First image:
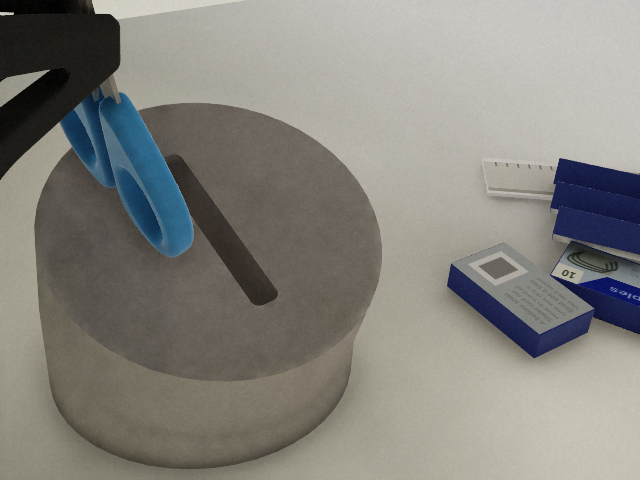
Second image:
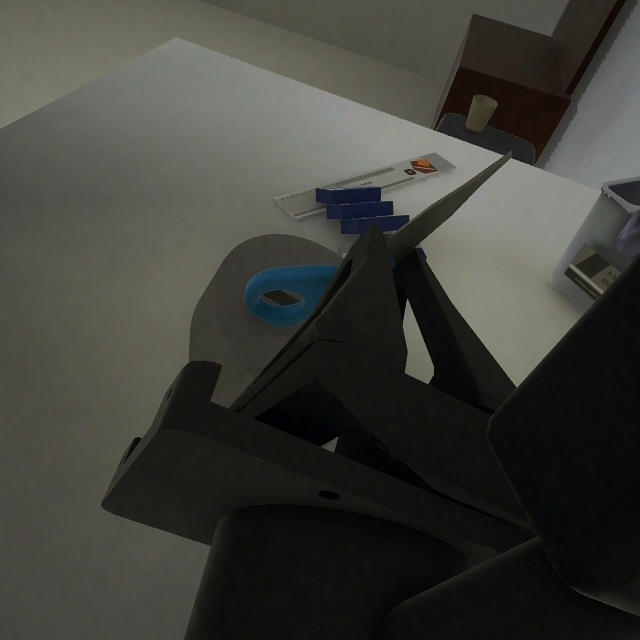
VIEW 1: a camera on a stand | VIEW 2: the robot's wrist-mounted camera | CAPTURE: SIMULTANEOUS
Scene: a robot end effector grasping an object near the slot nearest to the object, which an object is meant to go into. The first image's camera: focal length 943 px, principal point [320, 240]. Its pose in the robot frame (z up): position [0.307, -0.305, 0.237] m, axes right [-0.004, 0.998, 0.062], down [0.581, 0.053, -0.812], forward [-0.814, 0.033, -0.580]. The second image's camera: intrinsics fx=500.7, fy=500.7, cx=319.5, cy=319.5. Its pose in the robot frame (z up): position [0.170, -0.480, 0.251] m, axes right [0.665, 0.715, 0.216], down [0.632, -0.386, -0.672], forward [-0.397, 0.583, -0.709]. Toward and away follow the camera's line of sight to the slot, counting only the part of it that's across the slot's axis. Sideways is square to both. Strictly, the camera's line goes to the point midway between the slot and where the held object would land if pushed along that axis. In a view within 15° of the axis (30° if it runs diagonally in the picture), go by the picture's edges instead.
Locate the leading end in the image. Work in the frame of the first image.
[130, 201]
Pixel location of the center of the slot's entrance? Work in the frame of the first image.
[214, 226]
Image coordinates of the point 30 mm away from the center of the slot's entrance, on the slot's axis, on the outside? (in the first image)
[226, 163]
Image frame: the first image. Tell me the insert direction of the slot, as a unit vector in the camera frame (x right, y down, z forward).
[-0.20, 0.59, 0.78]
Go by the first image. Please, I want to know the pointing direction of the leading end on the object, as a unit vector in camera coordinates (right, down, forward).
[-0.03, 0.51, 0.86]
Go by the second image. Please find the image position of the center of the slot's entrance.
[314, 316]
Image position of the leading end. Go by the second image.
[295, 328]
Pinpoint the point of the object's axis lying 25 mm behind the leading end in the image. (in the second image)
[319, 308]
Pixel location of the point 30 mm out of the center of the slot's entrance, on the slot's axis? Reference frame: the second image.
[345, 284]
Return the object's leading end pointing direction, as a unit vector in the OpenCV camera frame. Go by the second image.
[-0.45, 0.35, 0.82]
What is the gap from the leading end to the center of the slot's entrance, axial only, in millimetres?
11.8
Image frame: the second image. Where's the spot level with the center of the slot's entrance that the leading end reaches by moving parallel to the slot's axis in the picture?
[284, 340]
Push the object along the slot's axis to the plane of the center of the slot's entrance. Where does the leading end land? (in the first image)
[128, 225]
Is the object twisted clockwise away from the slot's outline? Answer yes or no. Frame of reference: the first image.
No
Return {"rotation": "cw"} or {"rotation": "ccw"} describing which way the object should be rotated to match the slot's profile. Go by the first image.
{"rotation": "cw"}
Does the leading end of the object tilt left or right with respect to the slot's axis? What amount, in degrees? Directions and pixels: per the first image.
10 degrees right
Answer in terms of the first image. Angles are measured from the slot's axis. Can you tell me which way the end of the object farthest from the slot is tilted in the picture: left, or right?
Left
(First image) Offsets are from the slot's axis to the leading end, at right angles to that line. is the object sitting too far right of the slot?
no
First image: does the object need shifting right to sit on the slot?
yes
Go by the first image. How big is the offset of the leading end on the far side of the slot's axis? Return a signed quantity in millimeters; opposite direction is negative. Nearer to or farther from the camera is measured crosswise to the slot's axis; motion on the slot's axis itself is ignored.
-4.1
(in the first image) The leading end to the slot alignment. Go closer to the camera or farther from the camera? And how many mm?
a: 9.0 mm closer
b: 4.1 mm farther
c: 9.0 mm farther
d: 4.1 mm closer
b
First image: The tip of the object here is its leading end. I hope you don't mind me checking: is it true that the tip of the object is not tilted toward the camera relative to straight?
Yes
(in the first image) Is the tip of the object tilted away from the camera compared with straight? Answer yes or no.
yes
